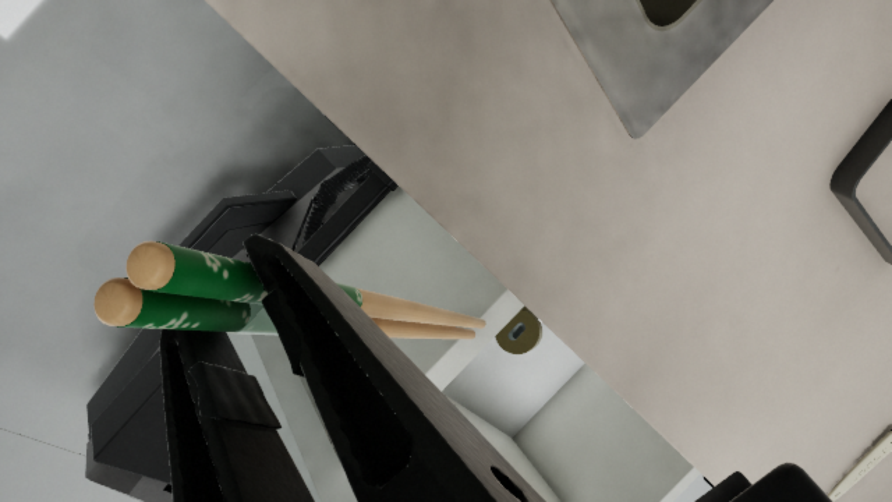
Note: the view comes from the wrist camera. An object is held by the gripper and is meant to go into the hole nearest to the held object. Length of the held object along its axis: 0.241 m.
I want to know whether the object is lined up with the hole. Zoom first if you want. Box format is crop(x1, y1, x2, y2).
crop(440, 260, 580, 400)
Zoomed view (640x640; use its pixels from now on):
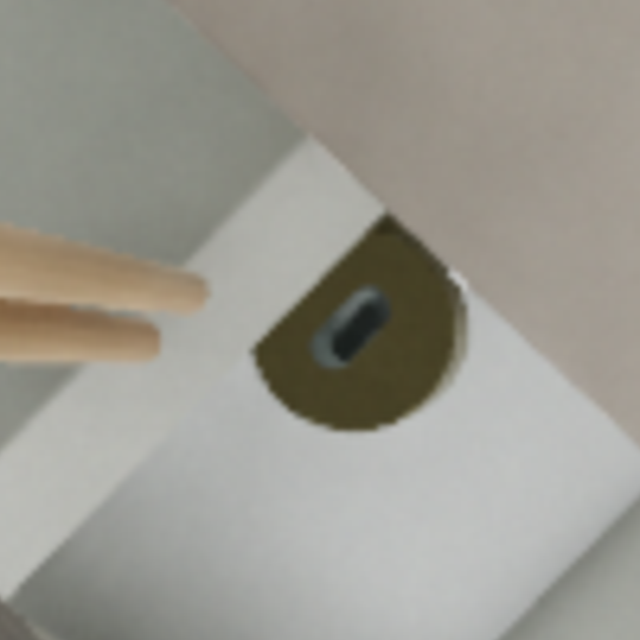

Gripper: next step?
Swing the object's rear end 3.1° right, pivoting on its leading end. Shift the object 8 mm right and 2 mm down in the image. Then slide it straight in.
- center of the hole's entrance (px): [350, 328]
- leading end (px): [165, 317]
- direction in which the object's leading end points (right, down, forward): [0.25, 0.14, 0.96]
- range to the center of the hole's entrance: 45.2 cm
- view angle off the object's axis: 11.8°
